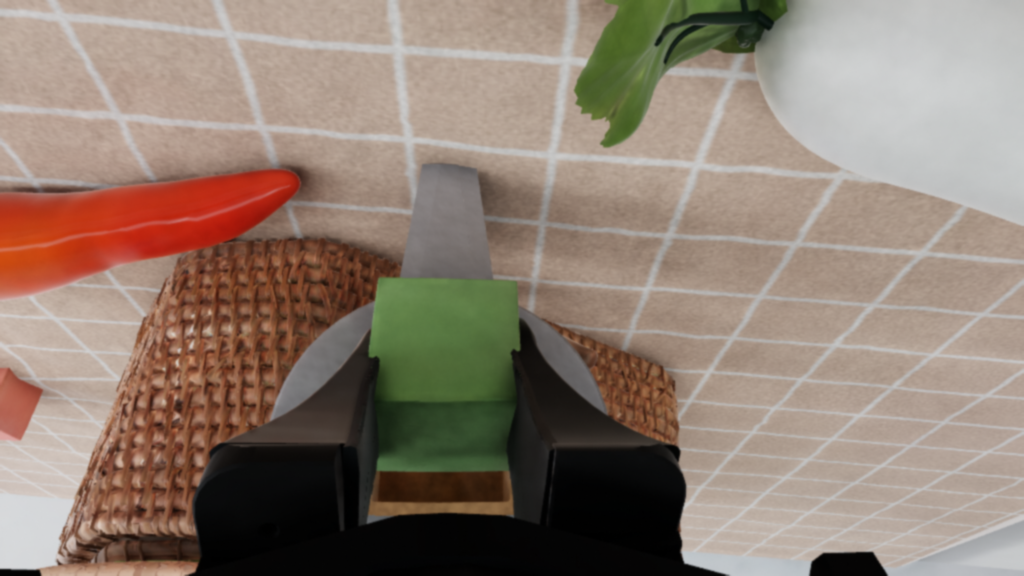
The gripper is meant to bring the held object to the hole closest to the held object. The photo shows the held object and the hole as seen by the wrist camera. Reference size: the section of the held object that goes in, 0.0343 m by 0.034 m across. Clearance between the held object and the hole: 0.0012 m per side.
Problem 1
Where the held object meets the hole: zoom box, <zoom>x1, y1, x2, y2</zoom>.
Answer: <zoom>300, 316, 560, 576</zoom>
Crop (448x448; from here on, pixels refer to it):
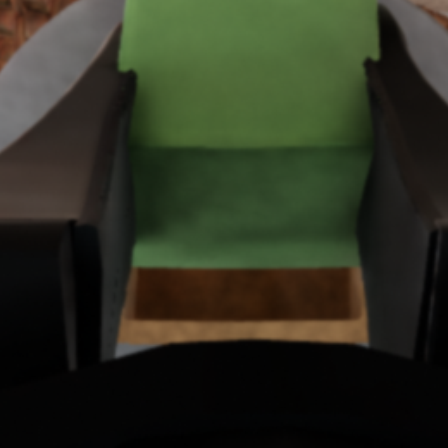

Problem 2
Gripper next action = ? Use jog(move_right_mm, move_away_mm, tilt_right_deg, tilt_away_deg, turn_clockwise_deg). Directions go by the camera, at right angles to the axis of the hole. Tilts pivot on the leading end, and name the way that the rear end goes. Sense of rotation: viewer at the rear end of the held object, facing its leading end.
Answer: jog(-0.3, -2.2, 2, -10, 0)

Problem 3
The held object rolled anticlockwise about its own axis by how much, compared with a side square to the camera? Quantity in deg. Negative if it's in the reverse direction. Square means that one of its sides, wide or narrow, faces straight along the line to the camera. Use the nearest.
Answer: -1
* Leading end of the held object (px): (251, 167)
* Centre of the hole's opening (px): (247, 205)
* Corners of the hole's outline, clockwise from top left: (139, 97), (358, 100), (363, 321), (123, 321)
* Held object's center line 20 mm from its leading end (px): (251, 93)
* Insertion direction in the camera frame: [-0.10, 0.51, 0.86]
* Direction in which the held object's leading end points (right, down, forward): [-0.07, 0.64, 0.76]
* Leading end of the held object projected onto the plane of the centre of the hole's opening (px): (250, 191)
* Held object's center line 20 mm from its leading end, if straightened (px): (254, 115)
